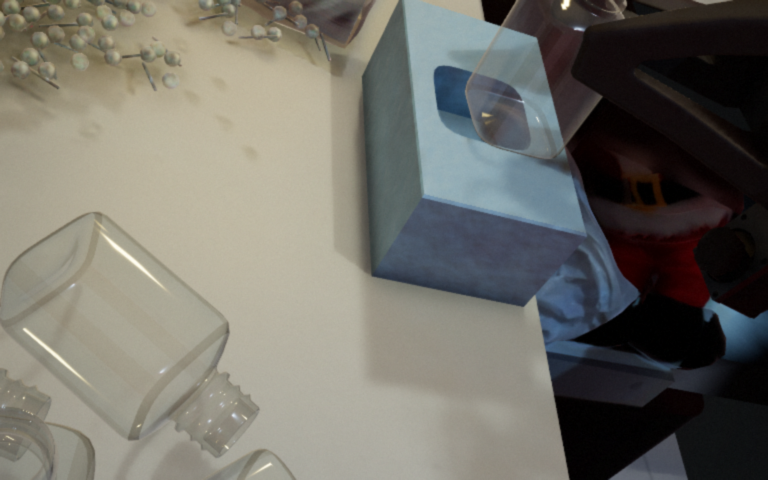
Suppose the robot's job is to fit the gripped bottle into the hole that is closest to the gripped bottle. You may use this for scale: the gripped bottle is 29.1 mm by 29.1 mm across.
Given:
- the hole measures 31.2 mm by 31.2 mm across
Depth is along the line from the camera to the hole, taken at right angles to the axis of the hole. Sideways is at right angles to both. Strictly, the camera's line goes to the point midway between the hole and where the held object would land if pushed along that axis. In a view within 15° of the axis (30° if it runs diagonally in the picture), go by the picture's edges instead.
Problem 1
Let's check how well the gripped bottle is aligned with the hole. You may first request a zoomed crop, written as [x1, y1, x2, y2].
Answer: [320, 0, 650, 330]
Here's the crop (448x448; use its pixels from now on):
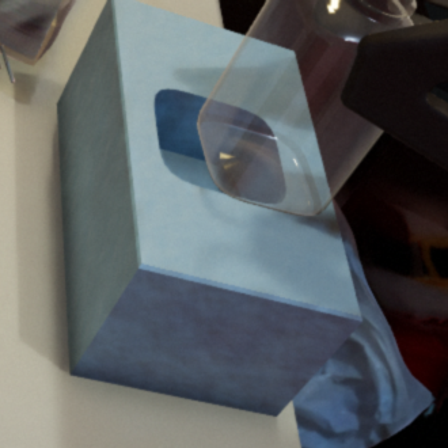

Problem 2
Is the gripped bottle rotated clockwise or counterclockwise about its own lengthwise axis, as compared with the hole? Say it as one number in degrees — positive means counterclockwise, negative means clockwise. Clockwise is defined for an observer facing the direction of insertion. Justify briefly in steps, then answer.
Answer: Across its bottom, its midline runs from [199, 154] to [307, 184]
Matched to the hole, that would run from [199, 153] to [308, 186]
So it's rolled about 2° counterclockwise
Final answer: 2

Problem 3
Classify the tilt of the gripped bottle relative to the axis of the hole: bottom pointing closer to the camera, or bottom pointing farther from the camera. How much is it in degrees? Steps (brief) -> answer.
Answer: If it were straight, the gripped bottle would be seen about 56° from end-on
It's seen about 59° from end-on
Its tail end leans 59 - 56 = 3° farther from the camera, so its bottom points closer to the camera
Final answer: closer, 3 degrees

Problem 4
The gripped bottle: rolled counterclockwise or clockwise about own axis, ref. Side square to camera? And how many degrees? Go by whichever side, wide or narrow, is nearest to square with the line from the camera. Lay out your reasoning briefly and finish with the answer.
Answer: Across its bottom, its midline runs from [199, 154] to [307, 184]
Square to the camera, that would run from [202, 135] to [307, 204]
So it's rolled about 32° counterclockwise
Final answer: counterclockwise, 32 degrees

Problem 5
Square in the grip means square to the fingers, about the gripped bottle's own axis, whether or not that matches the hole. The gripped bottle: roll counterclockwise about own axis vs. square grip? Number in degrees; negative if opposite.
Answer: 3

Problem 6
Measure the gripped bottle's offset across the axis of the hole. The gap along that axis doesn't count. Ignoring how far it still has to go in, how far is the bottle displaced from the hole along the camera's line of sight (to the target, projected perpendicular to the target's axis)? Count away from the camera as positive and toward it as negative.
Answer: -2.5 mm

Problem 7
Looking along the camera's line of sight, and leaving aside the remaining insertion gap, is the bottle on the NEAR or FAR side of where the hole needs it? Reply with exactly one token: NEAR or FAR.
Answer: NEAR

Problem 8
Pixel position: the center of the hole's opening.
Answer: [220, 145]

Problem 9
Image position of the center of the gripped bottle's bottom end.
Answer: [254, 169]

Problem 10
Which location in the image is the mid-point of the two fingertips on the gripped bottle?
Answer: [334, 28]

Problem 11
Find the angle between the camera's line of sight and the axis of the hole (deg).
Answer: 56 degrees

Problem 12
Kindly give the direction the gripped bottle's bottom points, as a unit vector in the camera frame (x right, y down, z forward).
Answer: [-0.39, 0.64, 0.66]

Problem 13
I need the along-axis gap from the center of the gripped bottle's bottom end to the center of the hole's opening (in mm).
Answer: 1.3 mm

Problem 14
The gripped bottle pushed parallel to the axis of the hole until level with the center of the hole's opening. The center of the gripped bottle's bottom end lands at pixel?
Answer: [252, 174]

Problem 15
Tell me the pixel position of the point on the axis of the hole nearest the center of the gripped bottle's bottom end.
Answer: [222, 141]

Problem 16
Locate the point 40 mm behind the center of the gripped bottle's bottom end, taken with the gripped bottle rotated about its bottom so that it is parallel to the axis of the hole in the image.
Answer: [352, 28]

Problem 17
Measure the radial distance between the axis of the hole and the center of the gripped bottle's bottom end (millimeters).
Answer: 9.8 mm
